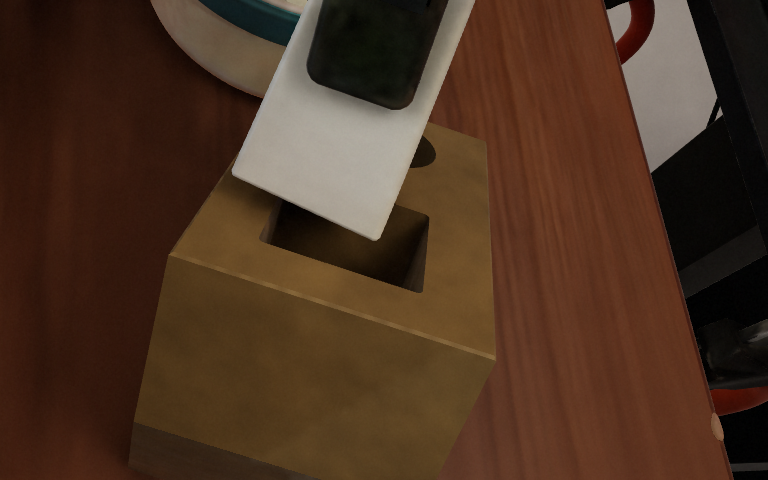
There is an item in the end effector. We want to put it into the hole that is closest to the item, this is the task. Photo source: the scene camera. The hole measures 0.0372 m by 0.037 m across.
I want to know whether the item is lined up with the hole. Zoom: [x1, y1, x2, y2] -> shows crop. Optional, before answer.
[150, 0, 530, 380]
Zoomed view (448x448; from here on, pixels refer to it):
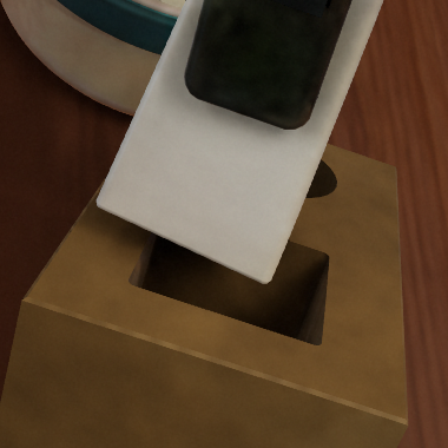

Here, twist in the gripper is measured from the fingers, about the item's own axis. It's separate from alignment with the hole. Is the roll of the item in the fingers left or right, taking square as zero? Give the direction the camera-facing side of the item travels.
left

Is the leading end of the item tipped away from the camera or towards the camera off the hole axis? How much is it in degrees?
0 degrees

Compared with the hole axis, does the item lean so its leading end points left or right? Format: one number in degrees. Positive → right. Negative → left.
-4

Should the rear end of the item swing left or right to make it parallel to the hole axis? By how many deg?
4 degrees left

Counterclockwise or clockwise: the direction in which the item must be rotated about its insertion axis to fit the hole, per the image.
counterclockwise

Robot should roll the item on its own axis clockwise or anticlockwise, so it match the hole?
anticlockwise

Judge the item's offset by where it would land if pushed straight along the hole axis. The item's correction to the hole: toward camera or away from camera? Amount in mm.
Toward camera, 8 mm.

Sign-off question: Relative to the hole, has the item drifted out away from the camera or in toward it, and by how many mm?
Out away from the camera, 8 mm
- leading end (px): (204, 211)
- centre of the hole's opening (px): (237, 267)
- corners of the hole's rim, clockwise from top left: (167, 199), (330, 254), (321, 347), (125, 283)
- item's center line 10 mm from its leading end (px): (221, 169)
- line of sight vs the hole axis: 61 degrees
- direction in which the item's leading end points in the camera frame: [-0.38, 0.79, 0.49]
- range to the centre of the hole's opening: 18.0 cm
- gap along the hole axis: 6 mm
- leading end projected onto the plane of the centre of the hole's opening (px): (196, 235)
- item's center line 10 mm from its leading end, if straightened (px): (217, 167)
